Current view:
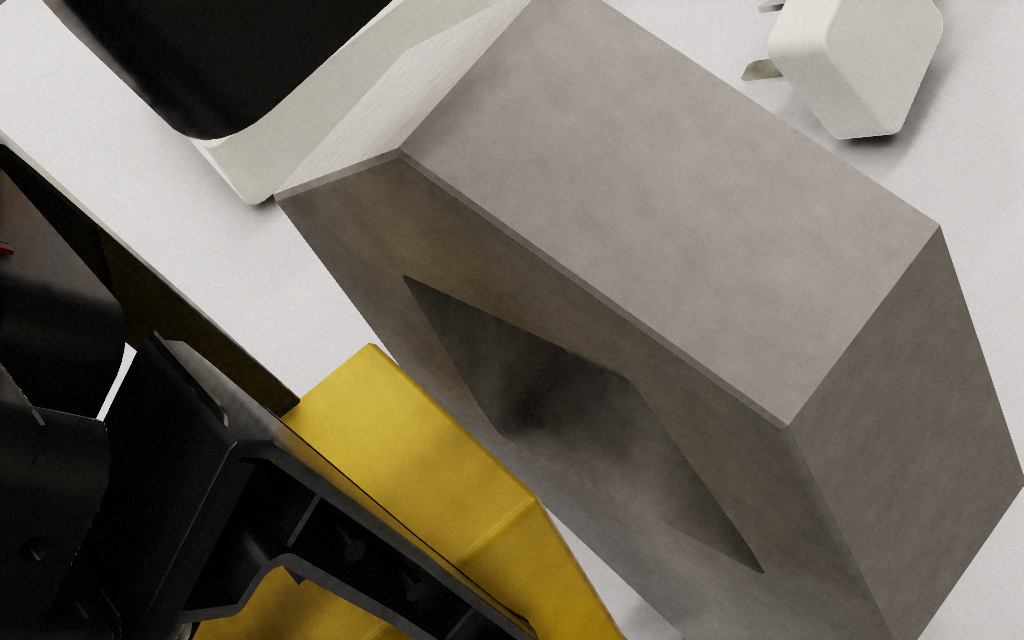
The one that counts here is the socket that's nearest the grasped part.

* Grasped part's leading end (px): (507, 501)
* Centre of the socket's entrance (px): (569, 417)
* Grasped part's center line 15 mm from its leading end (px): (427, 569)
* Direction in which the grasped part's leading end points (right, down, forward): [0.76, -0.63, 0.19]
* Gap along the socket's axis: 13.8 mm
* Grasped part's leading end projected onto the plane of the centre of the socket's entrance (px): (565, 429)
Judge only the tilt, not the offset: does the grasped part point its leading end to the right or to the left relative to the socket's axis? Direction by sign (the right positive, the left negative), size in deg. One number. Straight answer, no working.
10
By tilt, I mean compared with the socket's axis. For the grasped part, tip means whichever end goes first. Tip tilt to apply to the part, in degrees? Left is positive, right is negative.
+10°
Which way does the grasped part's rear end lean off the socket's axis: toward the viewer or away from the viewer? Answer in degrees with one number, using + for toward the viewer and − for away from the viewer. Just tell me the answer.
-5
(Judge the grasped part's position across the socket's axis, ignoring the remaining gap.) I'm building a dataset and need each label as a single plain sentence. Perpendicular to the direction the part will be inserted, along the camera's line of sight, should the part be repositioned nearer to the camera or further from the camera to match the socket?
It should be repositioned nearer to the camera.
